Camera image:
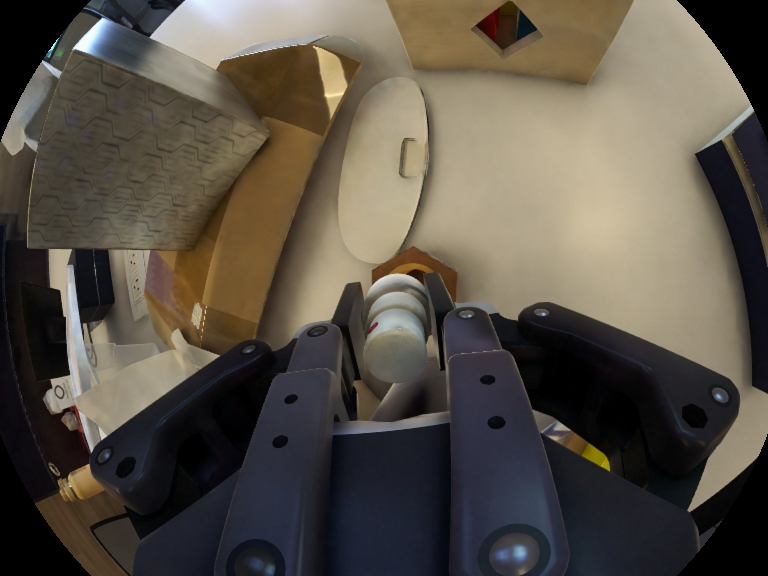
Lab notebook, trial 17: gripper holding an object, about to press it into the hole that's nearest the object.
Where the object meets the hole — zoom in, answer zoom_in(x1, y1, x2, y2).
zoom_in(290, 210, 500, 420)
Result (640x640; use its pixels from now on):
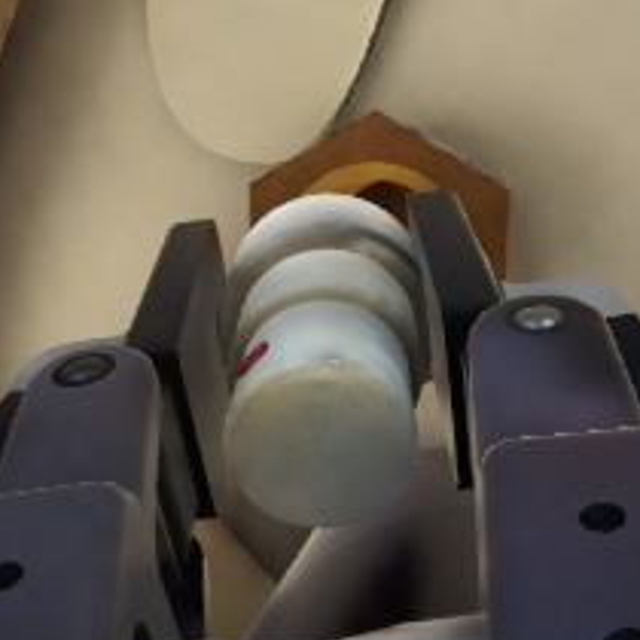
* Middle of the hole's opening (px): (373, 263)
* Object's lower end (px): (328, 290)
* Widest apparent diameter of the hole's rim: 166 px
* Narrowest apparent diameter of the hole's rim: 161 px
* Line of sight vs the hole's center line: 12°
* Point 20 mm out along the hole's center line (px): (348, 276)
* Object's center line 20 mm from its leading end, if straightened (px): (287, 312)
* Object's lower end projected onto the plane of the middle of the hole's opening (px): (371, 265)
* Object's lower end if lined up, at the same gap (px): (330, 286)
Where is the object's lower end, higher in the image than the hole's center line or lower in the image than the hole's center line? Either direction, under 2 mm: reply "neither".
neither
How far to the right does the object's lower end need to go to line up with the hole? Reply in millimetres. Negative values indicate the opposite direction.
0.2
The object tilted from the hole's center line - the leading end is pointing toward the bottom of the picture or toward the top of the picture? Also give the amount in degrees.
10° up
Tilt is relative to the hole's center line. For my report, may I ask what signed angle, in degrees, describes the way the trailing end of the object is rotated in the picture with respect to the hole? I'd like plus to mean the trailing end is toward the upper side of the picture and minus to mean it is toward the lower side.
-10°
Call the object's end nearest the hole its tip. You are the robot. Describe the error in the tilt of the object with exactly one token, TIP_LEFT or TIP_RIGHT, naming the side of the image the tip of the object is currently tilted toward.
TIP_LEFT
